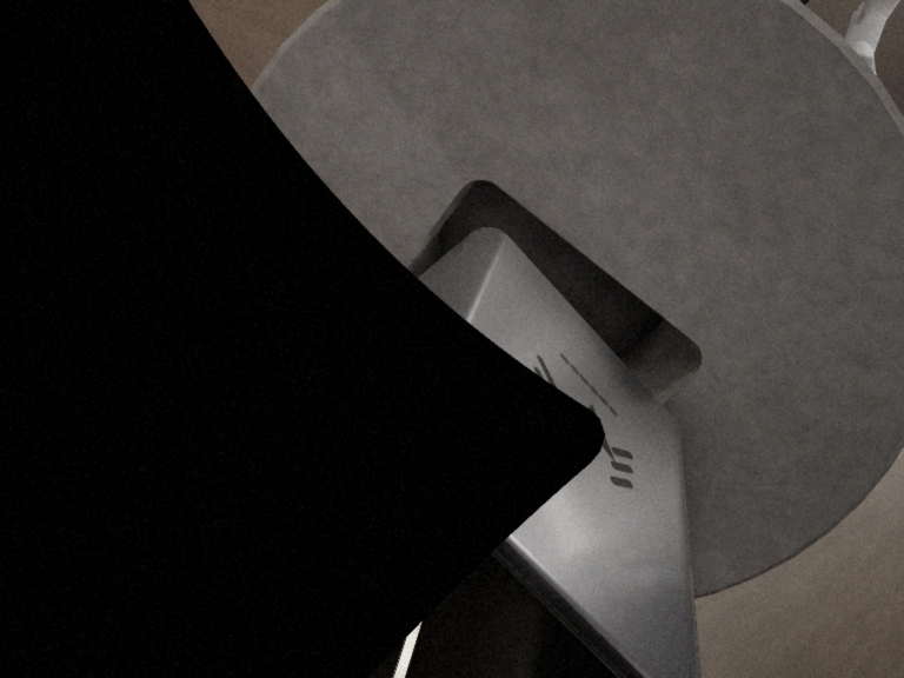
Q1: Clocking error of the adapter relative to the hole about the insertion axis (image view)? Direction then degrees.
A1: CW 11 deg
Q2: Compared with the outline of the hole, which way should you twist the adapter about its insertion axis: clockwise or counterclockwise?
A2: Twist it counterclockwise.
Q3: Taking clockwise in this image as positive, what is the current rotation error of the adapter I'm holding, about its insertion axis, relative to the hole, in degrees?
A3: +11°
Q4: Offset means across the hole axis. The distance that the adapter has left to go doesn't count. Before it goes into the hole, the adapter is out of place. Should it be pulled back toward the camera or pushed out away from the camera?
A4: Pulled back
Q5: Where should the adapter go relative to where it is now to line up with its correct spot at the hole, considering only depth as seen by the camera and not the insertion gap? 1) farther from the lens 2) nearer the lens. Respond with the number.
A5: 2
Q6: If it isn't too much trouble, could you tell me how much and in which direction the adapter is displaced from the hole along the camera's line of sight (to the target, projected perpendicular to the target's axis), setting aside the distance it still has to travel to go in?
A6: 3.2 mm away from the camera
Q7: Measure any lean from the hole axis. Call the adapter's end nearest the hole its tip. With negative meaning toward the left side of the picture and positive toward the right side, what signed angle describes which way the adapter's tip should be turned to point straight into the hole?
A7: +3°
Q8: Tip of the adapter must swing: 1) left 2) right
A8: 2
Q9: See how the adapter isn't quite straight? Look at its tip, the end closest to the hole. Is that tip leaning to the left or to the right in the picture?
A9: Left
